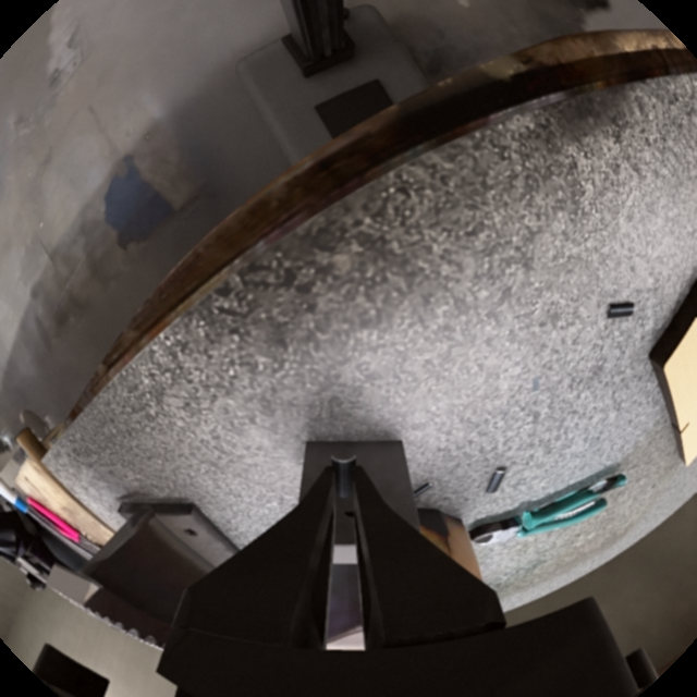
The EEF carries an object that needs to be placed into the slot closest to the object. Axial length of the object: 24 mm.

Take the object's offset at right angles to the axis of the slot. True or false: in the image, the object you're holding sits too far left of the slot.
True

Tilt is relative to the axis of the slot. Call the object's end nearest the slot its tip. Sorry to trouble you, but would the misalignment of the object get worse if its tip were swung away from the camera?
Yes

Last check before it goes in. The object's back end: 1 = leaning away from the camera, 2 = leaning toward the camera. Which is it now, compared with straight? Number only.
2

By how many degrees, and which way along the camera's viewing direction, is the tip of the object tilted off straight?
4° away from the camera

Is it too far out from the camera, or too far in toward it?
Too far in toward the camera, 2.5 mm.
